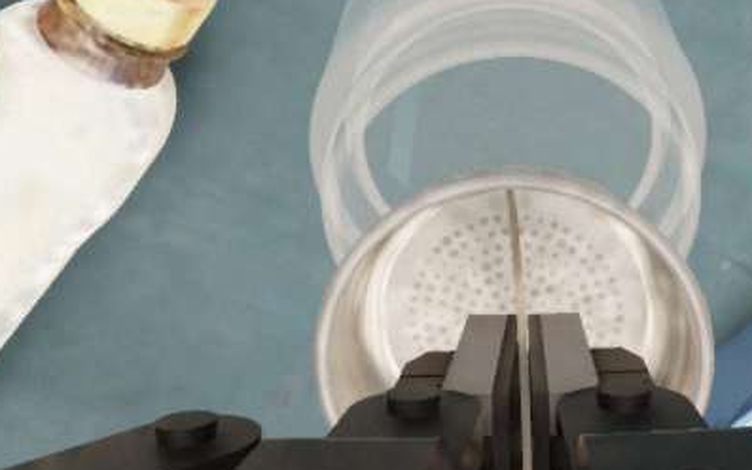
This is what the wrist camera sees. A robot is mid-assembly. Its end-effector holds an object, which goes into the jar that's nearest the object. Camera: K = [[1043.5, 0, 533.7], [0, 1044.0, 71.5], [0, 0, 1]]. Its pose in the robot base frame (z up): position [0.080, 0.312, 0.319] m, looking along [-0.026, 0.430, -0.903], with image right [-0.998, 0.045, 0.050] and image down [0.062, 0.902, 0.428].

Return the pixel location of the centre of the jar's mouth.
(513,216)
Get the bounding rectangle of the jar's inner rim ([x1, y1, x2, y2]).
[338, 59, 684, 351]
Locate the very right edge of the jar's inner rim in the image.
(687,206)
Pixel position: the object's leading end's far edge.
(521,448)
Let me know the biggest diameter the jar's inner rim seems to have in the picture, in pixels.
347 px
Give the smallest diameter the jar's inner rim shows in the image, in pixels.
292 px
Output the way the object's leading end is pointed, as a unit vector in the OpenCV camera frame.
[0.00, -0.22, 0.98]
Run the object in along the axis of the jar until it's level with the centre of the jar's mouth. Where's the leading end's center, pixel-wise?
(512,251)
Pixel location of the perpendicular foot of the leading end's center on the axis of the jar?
(516,276)
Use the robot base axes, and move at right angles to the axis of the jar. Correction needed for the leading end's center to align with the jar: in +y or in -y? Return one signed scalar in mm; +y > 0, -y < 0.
-6
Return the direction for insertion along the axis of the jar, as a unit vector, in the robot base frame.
[0.00, 0.00, -1.00]
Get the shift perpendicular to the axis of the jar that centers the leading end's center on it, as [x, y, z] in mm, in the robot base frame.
[-0.5, -6.4, 0.0]
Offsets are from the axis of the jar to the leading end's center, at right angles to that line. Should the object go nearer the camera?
Yes
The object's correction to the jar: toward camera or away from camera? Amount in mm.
Toward camera, 6 mm.
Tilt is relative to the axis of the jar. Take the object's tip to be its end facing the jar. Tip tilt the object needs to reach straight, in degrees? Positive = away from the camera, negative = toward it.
-13°
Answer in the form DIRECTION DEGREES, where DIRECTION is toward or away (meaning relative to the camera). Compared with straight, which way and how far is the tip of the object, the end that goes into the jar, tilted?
away 13
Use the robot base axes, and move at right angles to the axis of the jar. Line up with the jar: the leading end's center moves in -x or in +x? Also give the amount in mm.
0 mm
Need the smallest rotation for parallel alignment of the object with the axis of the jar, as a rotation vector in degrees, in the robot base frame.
[-13, -2, 0]
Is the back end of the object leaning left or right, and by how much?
Left, 2°
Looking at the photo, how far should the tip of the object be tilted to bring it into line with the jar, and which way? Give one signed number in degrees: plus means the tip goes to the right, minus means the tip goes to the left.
-2°
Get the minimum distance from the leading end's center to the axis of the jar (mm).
6 mm
